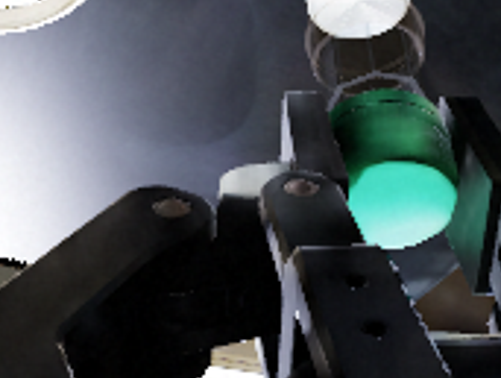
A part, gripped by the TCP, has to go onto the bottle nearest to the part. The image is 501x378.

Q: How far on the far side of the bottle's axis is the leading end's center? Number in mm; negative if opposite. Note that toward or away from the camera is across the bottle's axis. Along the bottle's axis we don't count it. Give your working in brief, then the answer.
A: Leading end at (380, 138), bottle at (375, 106)
Gap along the axis ≈ 10.1 mm
Pushed straight on, it lands at (374, 98)
Its miss has a component of 8.2 px toward the camera
Scale that way ≈ 3.23 px/mm
Offset = 8.2 / 3.23 = 2.5 mm
=> -2.5

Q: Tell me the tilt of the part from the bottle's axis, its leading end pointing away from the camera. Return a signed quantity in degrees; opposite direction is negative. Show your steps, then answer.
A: If it were straight, the part would be seen about 53° from end-on
It's seen about 44° from end-on
Its tail end leans 53 - 44 = 9° toward the camera, so its leading end points away from the camera
=> 9
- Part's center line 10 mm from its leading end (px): (387, 176)
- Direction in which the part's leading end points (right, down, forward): [0.02, -0.64, 0.77]
